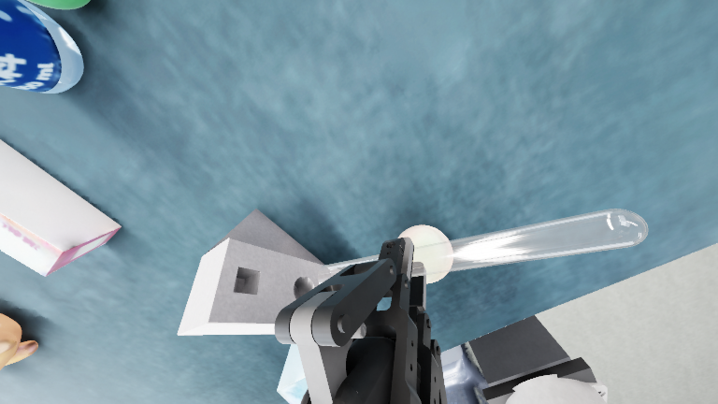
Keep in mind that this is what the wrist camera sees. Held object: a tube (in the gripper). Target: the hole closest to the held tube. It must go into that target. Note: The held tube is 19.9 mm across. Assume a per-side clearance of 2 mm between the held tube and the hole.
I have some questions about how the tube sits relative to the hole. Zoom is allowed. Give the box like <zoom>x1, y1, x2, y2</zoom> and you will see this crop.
<zoom>270, 220, 370, 320</zoom>
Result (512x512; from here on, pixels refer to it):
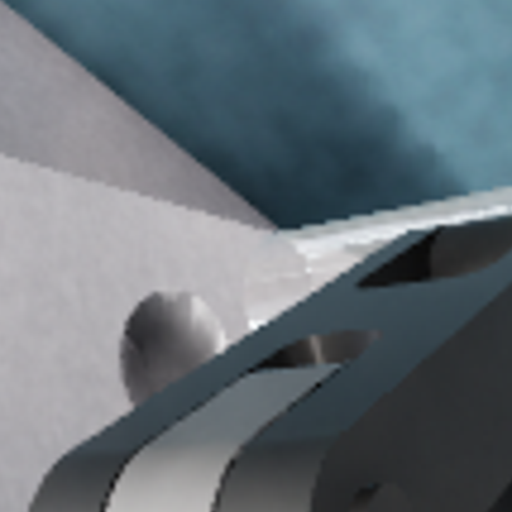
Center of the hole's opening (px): (177, 360)
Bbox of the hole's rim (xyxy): [120, 288, 230, 437]
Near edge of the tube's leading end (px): (242, 306)
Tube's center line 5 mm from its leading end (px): (301, 289)
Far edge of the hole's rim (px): (226, 341)
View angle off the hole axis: 43°
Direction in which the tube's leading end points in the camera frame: [-0.86, 0.28, 0.43]
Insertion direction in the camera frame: [-0.78, 0.43, 0.44]
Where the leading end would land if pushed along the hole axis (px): (223, 314)
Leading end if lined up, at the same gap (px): (236, 338)
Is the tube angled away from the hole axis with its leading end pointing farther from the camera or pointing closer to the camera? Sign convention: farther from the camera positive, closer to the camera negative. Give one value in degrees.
-3
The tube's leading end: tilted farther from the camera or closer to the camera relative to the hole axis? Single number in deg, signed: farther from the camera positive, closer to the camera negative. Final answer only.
-3
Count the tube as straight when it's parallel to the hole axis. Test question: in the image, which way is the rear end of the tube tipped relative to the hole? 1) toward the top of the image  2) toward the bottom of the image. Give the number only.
2
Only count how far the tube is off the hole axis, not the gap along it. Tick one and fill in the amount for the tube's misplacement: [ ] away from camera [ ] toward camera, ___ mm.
Away from camera, 12.9 mm
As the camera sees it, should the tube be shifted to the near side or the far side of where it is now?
the near side
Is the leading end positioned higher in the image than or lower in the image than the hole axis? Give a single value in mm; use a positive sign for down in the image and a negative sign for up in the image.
-4.5
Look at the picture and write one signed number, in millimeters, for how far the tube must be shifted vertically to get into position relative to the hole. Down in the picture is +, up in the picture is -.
+4.5 mm
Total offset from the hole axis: 13.6 mm
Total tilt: 10°
